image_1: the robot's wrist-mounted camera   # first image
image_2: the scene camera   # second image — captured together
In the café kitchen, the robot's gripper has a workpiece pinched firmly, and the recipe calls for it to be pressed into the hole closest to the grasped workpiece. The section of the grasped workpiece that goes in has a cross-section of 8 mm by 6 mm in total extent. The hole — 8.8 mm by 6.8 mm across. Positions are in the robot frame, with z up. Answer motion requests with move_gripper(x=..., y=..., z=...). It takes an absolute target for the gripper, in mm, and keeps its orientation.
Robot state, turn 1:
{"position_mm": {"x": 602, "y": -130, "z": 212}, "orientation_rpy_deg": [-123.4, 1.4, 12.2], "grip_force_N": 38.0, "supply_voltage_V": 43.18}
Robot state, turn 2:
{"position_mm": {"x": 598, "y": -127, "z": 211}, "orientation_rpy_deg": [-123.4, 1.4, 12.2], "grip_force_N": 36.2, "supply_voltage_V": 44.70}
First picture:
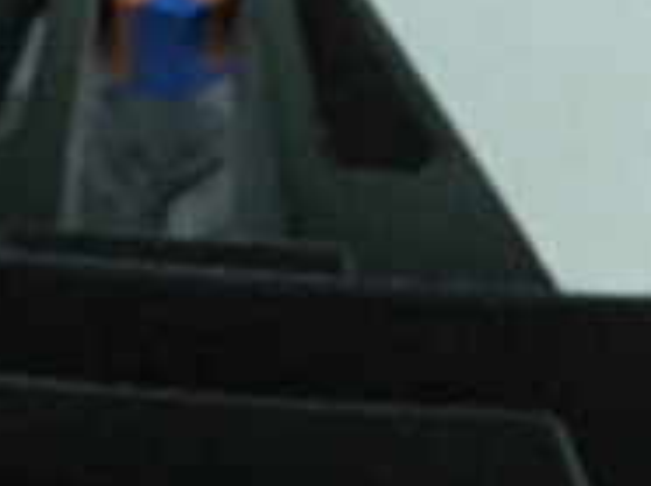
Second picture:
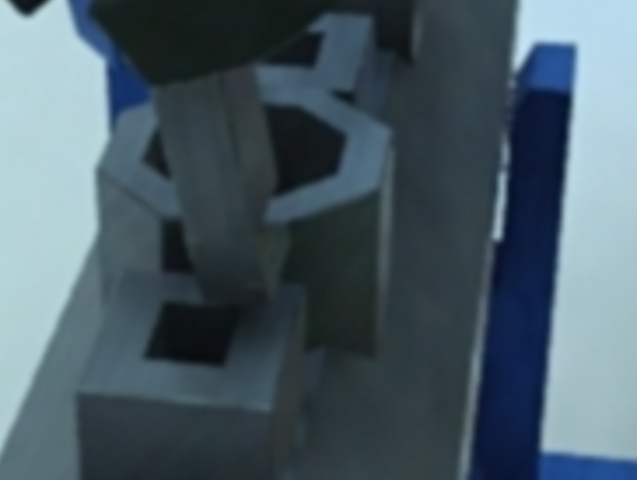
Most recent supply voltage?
44.70 V
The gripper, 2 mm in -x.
move_gripper(x=596, y=-127, z=211)
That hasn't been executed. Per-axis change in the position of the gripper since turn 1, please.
{"x": -4, "y": 3, "z": -1}
